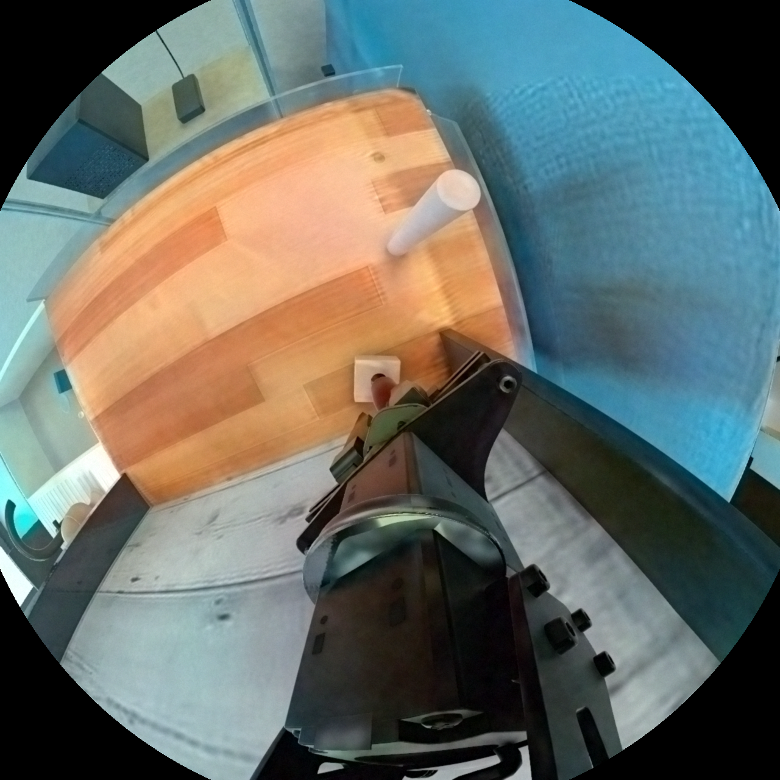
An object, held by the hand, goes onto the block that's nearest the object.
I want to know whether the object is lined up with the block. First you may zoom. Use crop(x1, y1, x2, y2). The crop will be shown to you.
crop(350, 340, 460, 450)
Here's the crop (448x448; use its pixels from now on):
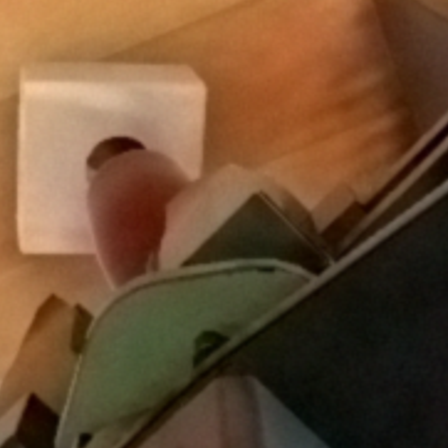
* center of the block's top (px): (112, 170)
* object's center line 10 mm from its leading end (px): (150, 224)
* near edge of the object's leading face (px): (120, 151)
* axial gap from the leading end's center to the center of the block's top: 6.6 mm
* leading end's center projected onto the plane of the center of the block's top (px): (133, 186)
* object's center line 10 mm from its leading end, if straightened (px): (146, 218)
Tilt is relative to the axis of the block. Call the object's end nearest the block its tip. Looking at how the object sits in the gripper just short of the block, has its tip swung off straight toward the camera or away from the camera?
Its tip has swung 7.0° toward the camera.
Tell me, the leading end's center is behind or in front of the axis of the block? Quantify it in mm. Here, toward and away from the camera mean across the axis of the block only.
behind, 3.8 mm
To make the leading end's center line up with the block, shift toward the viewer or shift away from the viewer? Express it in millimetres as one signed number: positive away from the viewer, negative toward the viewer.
-3.8
